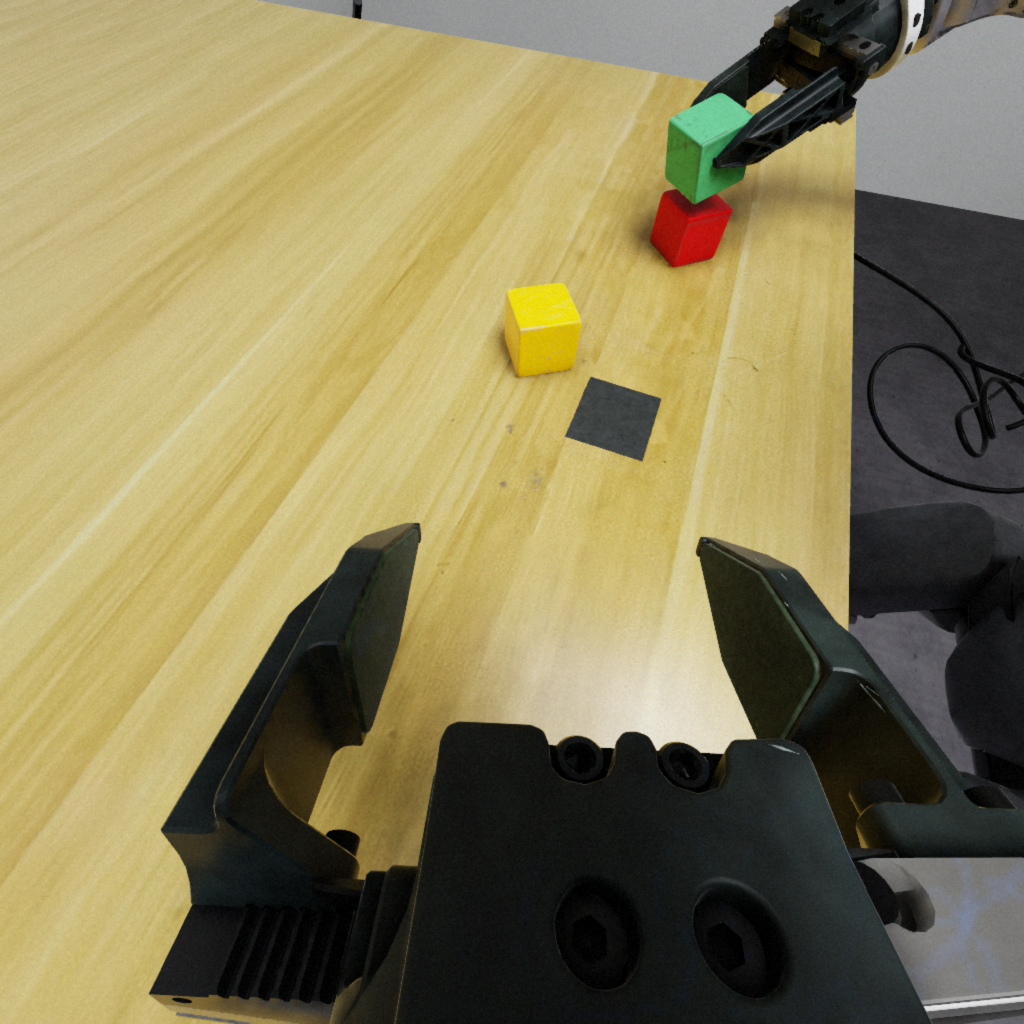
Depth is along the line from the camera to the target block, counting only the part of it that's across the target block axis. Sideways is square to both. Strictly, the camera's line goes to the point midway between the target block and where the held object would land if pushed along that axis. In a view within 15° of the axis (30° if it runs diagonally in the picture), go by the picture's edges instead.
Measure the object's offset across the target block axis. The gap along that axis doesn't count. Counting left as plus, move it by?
-1.4 mm

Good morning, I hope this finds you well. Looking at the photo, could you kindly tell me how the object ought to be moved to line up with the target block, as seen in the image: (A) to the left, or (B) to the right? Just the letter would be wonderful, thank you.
B

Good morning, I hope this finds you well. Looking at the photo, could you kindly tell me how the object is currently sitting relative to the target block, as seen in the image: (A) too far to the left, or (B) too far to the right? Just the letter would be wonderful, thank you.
A

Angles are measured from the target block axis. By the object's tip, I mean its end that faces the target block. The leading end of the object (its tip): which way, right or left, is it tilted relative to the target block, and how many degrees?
Right, 11°

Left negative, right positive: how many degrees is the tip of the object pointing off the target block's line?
11°

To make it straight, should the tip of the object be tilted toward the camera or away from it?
The tip should be tilted 11° toward the camera.

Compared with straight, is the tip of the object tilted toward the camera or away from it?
The tip is tilted 11° away from the camera.

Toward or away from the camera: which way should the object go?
Away from the camera

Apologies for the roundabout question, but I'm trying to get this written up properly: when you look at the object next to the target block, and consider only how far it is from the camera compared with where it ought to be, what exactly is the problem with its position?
It's too close to the camera

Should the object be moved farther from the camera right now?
Yes
